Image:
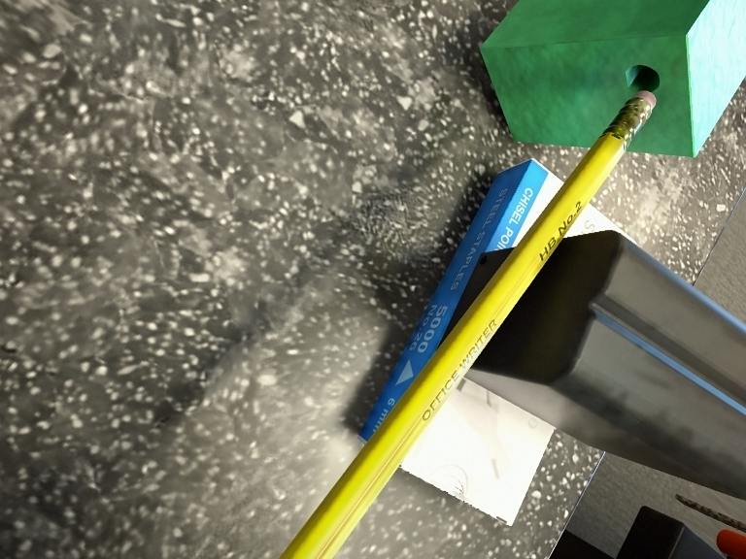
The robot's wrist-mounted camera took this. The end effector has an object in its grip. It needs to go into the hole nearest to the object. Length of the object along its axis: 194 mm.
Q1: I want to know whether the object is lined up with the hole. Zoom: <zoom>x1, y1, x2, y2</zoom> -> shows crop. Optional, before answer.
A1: <zoom>570, 40, 710, 180</zoom>
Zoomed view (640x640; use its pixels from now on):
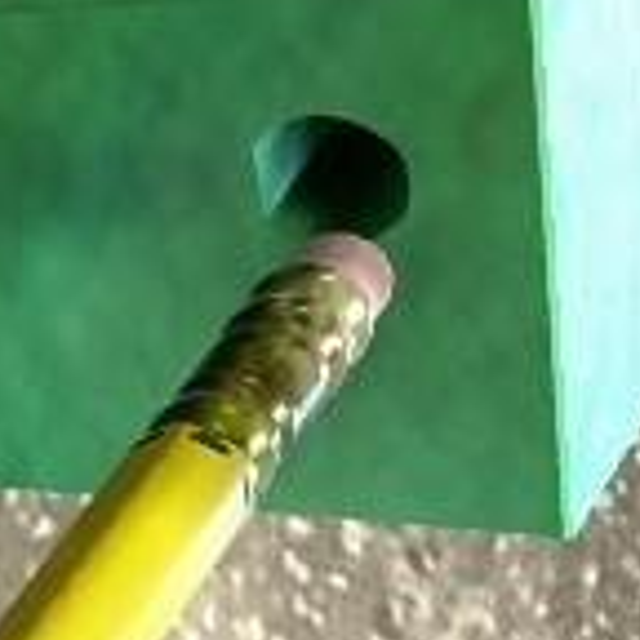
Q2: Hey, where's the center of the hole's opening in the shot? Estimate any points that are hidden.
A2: [325, 183]
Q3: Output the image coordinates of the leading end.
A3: [343, 272]
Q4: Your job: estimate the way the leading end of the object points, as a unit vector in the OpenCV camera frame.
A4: [0.62, -0.71, 0.33]
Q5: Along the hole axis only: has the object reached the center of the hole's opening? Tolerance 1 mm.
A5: No
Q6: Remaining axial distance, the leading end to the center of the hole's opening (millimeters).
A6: 5.2 mm
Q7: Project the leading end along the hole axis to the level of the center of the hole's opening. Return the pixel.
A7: [381, 215]
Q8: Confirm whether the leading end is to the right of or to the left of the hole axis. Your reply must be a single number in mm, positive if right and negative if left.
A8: 3.8
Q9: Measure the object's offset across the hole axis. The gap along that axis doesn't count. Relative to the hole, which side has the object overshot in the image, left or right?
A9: Right
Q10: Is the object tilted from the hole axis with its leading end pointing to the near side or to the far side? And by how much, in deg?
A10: 5° to the far side
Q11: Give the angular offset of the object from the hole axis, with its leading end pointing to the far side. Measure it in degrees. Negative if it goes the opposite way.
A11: 5
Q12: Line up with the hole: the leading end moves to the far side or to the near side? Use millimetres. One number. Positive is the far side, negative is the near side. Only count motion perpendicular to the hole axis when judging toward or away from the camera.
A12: -0.3
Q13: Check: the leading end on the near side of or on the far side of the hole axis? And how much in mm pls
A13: 0.3 mm to the far side
